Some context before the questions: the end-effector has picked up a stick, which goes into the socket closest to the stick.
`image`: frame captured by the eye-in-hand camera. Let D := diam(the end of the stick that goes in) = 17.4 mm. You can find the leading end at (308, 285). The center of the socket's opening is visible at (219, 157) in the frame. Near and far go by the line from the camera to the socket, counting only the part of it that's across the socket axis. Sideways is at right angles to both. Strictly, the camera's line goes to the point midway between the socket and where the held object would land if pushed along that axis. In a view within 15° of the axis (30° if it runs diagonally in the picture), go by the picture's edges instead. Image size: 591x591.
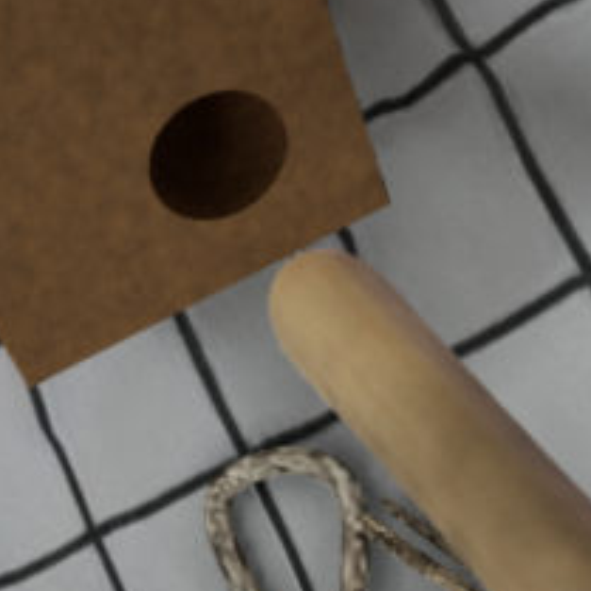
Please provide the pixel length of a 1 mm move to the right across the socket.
6.4
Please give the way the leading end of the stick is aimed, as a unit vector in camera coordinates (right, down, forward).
[-0.39, -0.50, 0.77]
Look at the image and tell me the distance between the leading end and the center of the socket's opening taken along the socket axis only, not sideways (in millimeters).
30.1 mm
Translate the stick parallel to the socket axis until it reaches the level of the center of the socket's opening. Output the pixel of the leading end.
(235, 181)
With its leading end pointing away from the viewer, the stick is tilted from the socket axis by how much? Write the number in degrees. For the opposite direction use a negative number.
+1
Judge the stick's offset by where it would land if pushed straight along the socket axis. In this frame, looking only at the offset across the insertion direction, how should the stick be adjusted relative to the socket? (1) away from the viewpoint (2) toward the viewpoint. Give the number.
2
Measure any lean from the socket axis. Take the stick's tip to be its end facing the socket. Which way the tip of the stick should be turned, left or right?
It should be turned to the right.
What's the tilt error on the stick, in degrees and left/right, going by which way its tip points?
5° left
